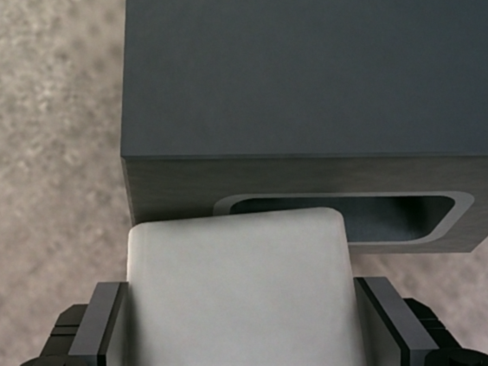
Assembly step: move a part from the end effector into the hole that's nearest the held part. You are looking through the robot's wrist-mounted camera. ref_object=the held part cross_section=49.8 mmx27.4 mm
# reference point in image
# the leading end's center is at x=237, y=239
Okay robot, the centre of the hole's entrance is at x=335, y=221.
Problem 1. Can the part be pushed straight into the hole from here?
No. Tilt the part's rear end 5.0 deg away from the viewer, pivoting on its leading end. Turn it 9.8 deg clockwise, as seen from its rear end. Shift the part 24 mm to the right and 1 mm toward the viewer. Then slide it straight in.
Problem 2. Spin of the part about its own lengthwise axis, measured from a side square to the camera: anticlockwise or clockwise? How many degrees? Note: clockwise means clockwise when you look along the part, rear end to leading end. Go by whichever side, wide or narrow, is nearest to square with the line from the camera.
Anticlockwise, 4.6 deg
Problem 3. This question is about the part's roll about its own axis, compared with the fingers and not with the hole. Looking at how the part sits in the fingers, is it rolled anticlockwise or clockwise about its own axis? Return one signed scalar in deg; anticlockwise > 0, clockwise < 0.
7.6
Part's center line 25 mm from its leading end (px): x=243, y=343
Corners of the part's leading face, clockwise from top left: x=123, y=222, x=343, y=203, x=341, y=254, x=148, y=269
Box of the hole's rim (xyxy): [224, 195, 463, 244]
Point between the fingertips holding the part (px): x=242, y=327
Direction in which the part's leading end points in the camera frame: [-0.01, -0.81, 0.58]
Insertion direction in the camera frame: [-0.02, -0.86, 0.51]
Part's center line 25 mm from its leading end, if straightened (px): x=243, y=346
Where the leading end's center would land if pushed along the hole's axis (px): x=237, y=230
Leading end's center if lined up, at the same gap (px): x=336, y=230
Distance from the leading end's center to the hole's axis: 24 mm
